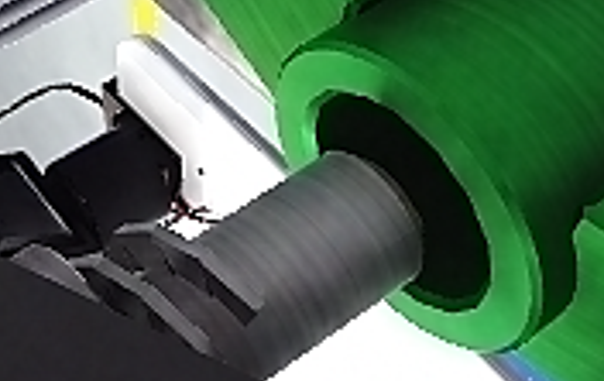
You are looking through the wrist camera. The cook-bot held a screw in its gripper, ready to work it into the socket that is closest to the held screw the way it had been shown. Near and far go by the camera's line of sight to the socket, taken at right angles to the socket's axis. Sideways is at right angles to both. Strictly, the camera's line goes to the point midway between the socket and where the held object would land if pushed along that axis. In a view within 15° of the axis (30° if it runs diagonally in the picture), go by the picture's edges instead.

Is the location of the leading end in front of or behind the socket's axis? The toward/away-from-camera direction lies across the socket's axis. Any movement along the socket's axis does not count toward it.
In front
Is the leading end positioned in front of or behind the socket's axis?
In front
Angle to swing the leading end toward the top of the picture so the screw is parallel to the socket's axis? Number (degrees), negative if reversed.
1
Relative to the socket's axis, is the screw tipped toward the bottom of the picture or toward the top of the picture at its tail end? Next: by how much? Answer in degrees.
1° up
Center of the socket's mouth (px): [389, 201]
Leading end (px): [381, 205]
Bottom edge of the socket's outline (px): [466, 304]
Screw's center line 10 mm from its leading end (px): [286, 269]
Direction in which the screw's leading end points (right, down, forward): [0.83, -0.45, 0.32]
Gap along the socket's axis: 2.5 mm
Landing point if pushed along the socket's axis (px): [403, 190]
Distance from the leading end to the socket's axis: 2.9 mm
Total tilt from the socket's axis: 1°
